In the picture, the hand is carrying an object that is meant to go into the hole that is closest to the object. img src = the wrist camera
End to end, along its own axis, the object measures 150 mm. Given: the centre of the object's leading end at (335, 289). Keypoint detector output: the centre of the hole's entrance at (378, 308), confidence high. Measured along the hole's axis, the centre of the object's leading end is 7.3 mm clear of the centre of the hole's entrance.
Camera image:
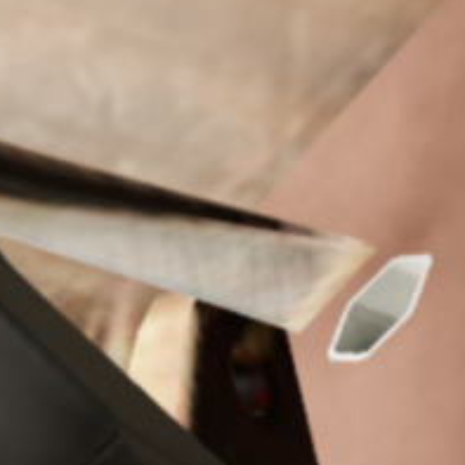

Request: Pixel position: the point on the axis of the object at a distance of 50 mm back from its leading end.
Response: (9, 190)
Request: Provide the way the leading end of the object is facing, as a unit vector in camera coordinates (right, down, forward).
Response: [0.83, 0.29, 0.48]
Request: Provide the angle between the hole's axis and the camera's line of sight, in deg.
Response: 54.4°
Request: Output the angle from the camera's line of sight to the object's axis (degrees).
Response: 48.5°
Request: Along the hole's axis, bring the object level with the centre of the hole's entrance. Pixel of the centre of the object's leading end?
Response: (380, 306)
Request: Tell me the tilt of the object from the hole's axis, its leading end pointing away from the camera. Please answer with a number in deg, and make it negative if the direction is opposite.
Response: 7.5
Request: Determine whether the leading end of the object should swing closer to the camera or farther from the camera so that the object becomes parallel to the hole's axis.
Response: closer
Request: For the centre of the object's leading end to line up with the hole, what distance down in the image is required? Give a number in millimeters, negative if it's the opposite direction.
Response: 0.4
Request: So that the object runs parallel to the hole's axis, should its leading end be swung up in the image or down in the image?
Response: down
